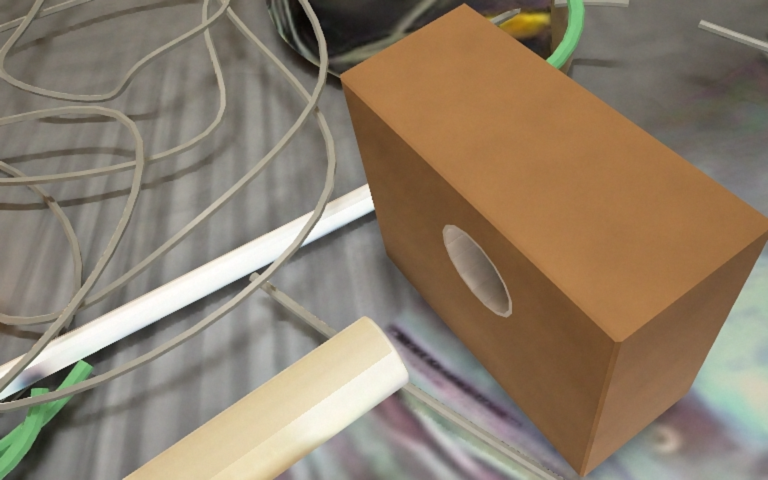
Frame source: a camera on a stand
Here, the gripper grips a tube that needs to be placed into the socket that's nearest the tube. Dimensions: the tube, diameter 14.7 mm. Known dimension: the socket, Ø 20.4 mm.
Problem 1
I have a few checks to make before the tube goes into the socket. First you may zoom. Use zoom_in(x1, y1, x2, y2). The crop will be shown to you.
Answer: zoom_in(280, 20, 740, 480)
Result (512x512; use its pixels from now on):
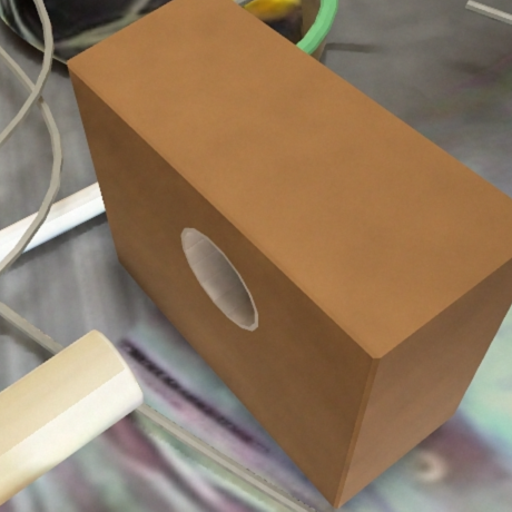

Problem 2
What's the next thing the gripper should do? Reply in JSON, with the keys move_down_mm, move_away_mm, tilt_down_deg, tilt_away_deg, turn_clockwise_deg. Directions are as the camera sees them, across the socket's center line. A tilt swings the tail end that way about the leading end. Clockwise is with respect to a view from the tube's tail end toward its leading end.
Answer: {"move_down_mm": -2.5, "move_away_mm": 6.0, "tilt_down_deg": 0, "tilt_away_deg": 0, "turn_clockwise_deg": 0}

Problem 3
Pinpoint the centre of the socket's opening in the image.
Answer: (218, 279)

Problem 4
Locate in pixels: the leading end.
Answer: (120, 364)

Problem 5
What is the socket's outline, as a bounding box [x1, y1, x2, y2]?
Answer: [184, 232, 254, 326]

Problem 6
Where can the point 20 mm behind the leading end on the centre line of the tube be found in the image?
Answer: (20, 434)

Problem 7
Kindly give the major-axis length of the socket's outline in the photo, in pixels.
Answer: 113 px

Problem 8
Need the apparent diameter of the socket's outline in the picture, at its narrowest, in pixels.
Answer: 34 px

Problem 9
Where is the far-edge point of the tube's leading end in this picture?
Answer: (115, 368)

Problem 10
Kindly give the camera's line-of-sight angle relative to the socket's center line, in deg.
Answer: 72°

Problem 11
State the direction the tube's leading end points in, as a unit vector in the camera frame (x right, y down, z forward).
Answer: [0.82, -0.53, 0.23]

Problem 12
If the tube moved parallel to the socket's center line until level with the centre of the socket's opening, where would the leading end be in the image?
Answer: (235, 285)
